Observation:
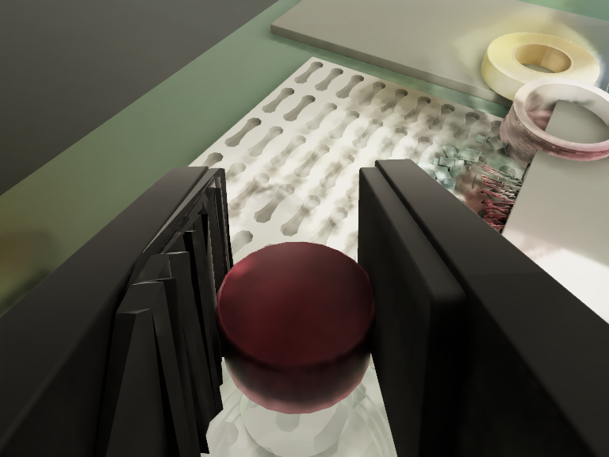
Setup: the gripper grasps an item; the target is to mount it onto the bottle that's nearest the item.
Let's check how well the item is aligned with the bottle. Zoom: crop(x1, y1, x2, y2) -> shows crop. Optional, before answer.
crop(160, 210, 400, 450)
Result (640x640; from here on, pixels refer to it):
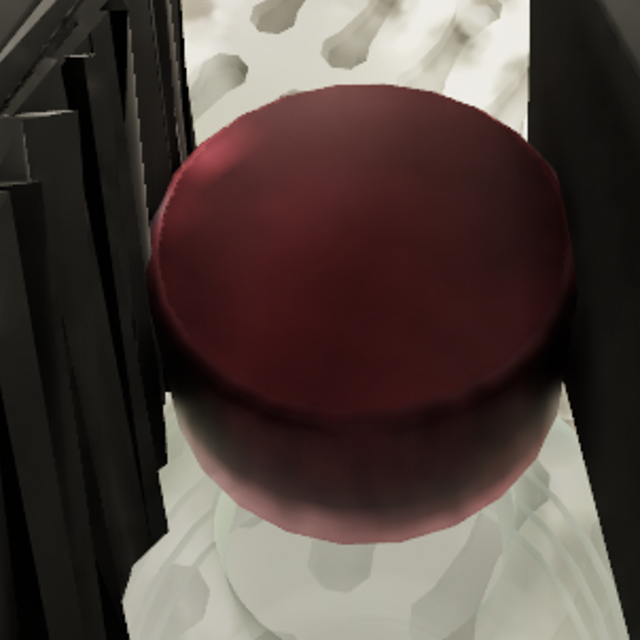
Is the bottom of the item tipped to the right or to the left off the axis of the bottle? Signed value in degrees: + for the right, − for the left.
0
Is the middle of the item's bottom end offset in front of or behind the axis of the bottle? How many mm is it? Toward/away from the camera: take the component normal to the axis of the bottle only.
behind, 3.9 mm
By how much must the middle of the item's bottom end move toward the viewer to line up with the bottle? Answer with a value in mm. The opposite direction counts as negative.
3.9
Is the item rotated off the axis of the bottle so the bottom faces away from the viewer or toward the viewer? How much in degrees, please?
toward, 7 degrees
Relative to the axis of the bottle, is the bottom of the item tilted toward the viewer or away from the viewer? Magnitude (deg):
toward, 7 degrees
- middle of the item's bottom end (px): (367, 360)
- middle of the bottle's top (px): (363, 495)
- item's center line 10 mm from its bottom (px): (364, 268)
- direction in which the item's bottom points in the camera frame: [0.01, 0.73, 0.69]
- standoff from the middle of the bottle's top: 14.0 mm
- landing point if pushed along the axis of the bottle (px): (369, 442)
